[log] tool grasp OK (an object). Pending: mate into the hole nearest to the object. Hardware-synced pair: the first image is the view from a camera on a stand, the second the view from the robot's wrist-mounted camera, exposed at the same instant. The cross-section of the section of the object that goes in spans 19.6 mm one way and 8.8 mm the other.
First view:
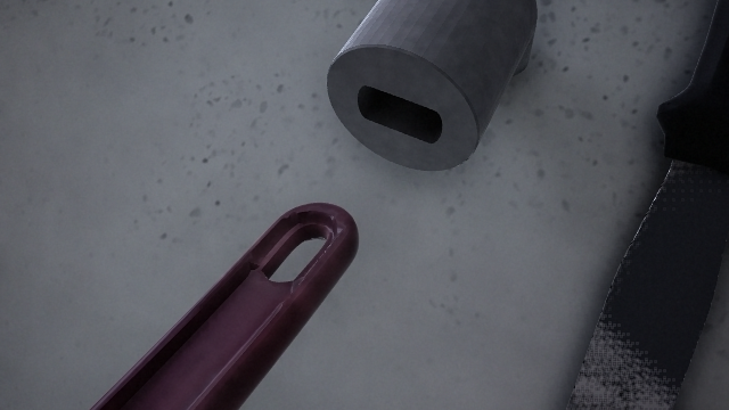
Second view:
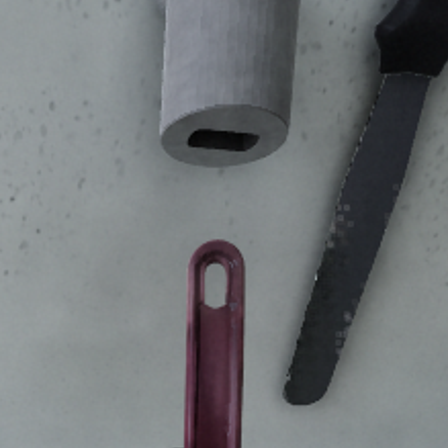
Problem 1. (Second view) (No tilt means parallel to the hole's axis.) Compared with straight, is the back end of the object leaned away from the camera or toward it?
Toward the camera
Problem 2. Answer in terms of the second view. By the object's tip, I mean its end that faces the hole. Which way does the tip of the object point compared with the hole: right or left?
Left
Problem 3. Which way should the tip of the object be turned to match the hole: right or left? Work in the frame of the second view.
Right
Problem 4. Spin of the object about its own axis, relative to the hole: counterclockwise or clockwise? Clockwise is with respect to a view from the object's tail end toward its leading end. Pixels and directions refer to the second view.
counterclockwise
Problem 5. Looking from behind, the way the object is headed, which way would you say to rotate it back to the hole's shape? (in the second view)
Clockwise.
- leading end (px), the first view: (337, 214)
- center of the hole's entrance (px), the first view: (398, 114)
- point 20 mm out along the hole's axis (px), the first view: (363, 172)
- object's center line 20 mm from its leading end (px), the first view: (288, 271)
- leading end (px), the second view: (215, 242)
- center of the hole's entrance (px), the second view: (222, 140)
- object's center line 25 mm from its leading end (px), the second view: (215, 310)
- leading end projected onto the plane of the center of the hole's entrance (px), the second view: (222, 140)
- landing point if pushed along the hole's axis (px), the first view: (399, 114)
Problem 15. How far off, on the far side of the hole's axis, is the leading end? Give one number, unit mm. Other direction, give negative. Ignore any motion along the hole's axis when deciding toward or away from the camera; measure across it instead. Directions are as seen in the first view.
-0.1
